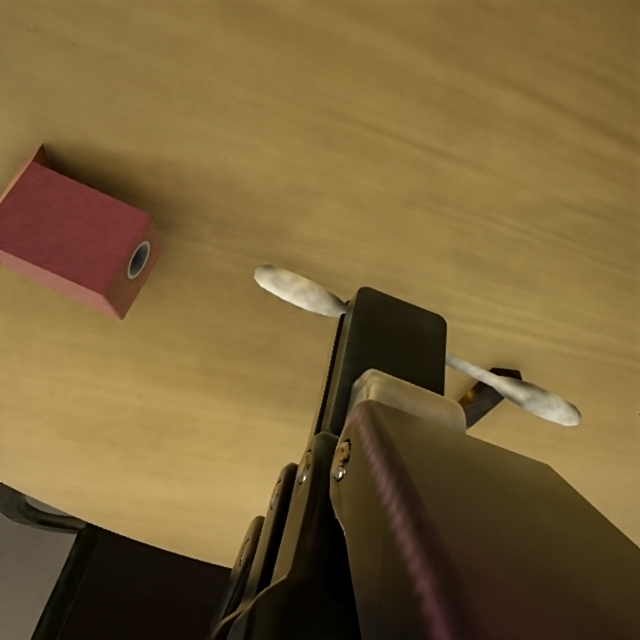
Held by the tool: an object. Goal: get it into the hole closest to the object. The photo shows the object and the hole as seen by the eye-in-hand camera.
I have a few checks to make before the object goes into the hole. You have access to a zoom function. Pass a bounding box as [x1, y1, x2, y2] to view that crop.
[40, 160, 380, 500]
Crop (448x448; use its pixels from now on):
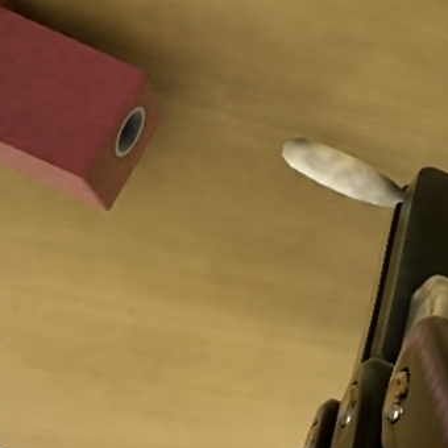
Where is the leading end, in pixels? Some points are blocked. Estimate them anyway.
(283, 145)
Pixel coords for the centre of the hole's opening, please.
(130, 131)
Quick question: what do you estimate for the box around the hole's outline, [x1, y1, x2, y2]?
[118, 110, 142, 152]
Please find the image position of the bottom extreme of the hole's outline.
(121, 152)
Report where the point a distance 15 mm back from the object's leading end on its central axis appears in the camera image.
(365, 183)
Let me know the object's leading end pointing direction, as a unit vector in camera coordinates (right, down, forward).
[-0.91, -0.41, -0.09]
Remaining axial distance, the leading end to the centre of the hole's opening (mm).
26 mm
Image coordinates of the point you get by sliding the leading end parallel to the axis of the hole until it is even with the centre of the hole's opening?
(141, 81)
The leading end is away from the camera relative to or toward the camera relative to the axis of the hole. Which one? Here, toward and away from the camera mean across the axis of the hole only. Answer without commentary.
toward
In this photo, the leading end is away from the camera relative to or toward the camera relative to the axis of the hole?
toward
